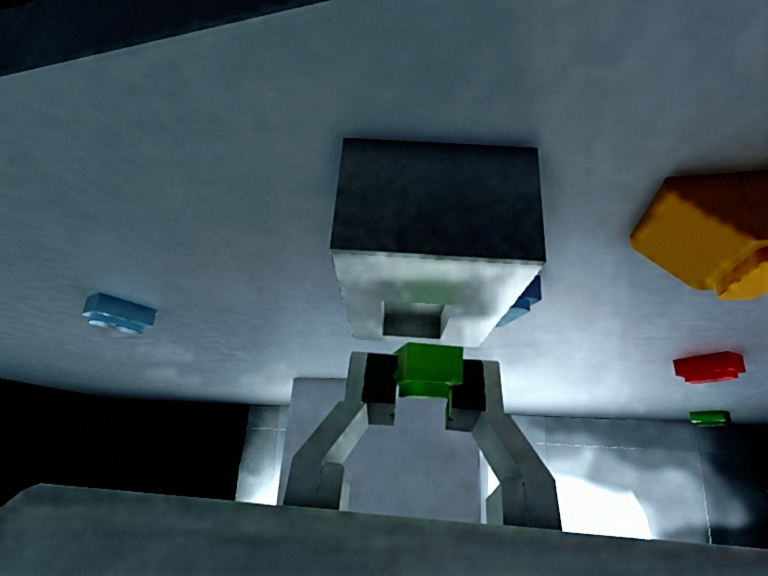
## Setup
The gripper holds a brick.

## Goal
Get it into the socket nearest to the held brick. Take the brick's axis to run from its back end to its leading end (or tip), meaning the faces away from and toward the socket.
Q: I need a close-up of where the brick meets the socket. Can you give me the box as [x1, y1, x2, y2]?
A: [320, 230, 520, 430]
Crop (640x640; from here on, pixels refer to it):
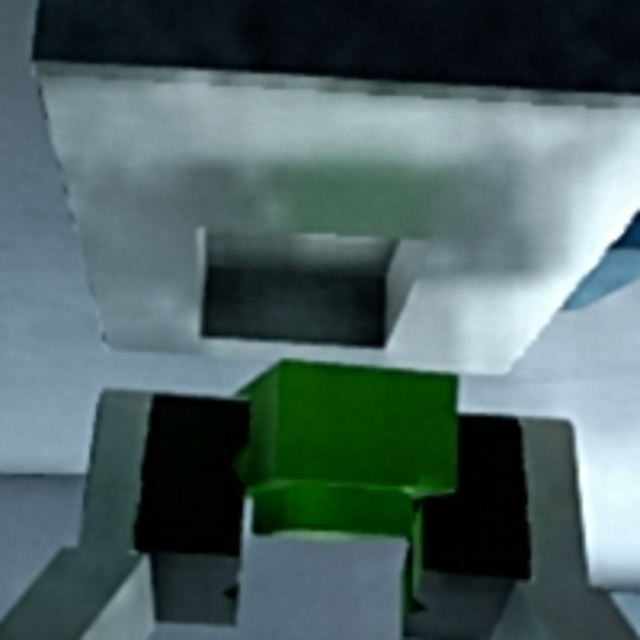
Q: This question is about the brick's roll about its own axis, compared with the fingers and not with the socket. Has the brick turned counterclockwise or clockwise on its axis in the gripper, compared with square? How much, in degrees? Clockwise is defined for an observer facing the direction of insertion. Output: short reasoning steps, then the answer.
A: Across its leading end, its midline runs from (249, 380) to (410, 394)
Square in the fingers, that would run from (248, 382) to (413, 392)
So it's rolled about 10° clockwise
Answer: clockwise, 10 degrees
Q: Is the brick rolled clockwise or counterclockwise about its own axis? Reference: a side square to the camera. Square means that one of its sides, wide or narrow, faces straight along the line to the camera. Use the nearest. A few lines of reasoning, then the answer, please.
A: Across its leading end, its midline runs from (249, 380) to (410, 394)
Square to the camera, that would run from (248, 383) to (413, 392)
So it's rolled about 13° clockwise
Answer: clockwise
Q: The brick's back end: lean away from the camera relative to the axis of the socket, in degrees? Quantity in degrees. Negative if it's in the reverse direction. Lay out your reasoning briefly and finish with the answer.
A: If it were straight, the brick would be seen about 76° from end-on
It's seen about 82° from end-on
Its back end leans 82 - 76 = 6° away from the camera, so its leading end points toward the camera
Answer: 6
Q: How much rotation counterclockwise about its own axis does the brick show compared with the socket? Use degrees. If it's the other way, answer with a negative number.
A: -9
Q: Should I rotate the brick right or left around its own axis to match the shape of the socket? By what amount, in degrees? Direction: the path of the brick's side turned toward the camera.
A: left, 9 degrees
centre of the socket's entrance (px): (302, 295)
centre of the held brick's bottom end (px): (330, 387)
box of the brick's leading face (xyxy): [223, 357, 462, 411]
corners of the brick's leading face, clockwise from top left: (223, 399), (281, 357), (462, 373), (369, 411)
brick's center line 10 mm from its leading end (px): (326, 492)
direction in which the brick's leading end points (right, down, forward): [0.06, -0.96, 0.27]
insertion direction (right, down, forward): [0.07, -0.93, 0.37]
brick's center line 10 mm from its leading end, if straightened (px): (327, 491)
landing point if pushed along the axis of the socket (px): (333, 301)
